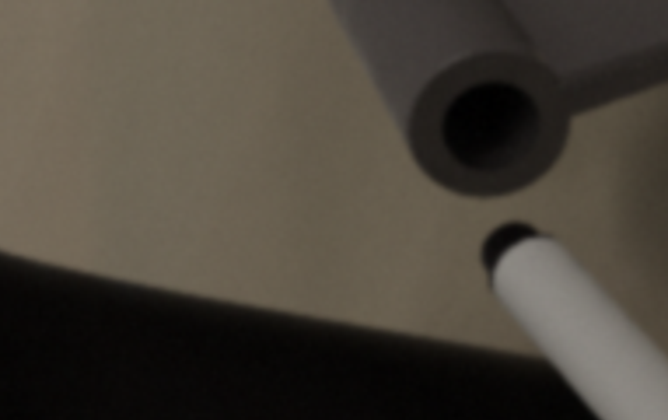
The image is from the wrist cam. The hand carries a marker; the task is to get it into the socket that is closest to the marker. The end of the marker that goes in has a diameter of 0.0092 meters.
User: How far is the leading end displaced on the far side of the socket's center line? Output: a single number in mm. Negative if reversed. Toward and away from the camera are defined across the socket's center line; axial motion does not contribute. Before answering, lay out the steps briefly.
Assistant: Leading end at (510, 249), socket at (491, 127)
Gap along the axis ≈ 29.6 mm
Pushed straight in, it lands at (433, 119)
Its miss has a component of 34.3 px closer to the camera
Scale that way ≈ 7.45 px/mm
Offset = 34.3 / 7.45 = 4.6 mm
Final answer: -4.6
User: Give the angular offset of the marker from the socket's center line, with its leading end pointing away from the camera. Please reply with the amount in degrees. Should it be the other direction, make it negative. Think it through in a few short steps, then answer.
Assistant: Leading end at (510, 249)
30 mm back along its center line: (642, 397)
If it were straight, that would be at (604, 409)
The difference has a component of 9.9 px farther from the camera
At about 7.58 px/mm, that's 9.9 / 7.58 = 1.3 mm
Its rear end leans asin(1.3 / 30) = 2° that way, so its leading end points closer to the camera
Final answer: -2
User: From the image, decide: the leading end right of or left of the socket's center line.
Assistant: Left
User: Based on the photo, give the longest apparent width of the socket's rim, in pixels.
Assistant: 99 px
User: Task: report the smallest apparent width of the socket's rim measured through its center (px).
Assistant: 87 px
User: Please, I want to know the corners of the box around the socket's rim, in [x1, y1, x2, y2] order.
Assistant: [442, 81, 540, 170]
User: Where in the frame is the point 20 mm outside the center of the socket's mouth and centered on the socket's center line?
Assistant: (544, 211)
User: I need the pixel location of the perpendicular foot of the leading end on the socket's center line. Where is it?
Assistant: (572, 254)
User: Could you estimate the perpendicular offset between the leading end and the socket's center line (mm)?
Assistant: 7.2 mm
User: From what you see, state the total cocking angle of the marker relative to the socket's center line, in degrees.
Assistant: 8 degrees
